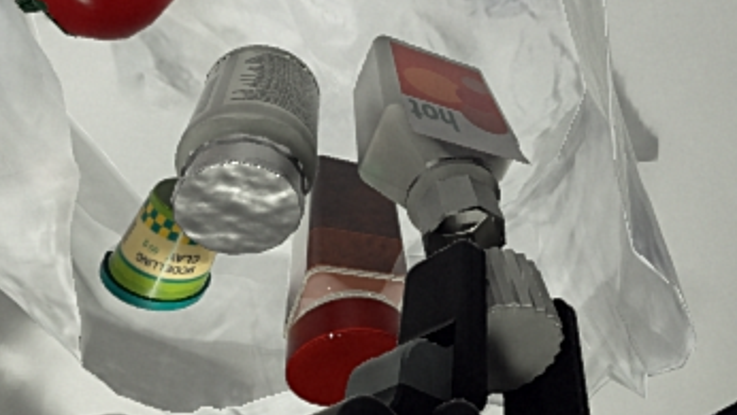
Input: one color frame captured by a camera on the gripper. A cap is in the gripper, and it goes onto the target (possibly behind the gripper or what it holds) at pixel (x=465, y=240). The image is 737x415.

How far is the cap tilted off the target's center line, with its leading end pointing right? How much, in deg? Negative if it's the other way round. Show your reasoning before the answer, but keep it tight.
Leading end at (481, 294)
10 mm back along its center line: (490, 324)
If it were straight, that would be at (490, 325)
The difference has a component of 0.2 px left
At about 4.06 px/mm, that's 0.2 / 4.06 = 0.0 mm
Its back end leans asin(0.0 / 10) = 0° that way
=> 0
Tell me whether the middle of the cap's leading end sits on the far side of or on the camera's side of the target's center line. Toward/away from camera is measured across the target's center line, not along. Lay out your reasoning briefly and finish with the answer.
Leading end at (481, 294), target at (465, 240)
Gap along the axis ≈ 26.6 mm
Pushed straight on, it lands at (461, 228)
Its miss has a component of 12.6 px towards the camera
Scale that way ≈ 2.4 px/mm
Offset = 12.6 / 2.4 = 5.2 mm
=> camera's side
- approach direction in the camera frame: [-0.25, -0.53, 0.81]
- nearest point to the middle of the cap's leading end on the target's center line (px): (485, 307)
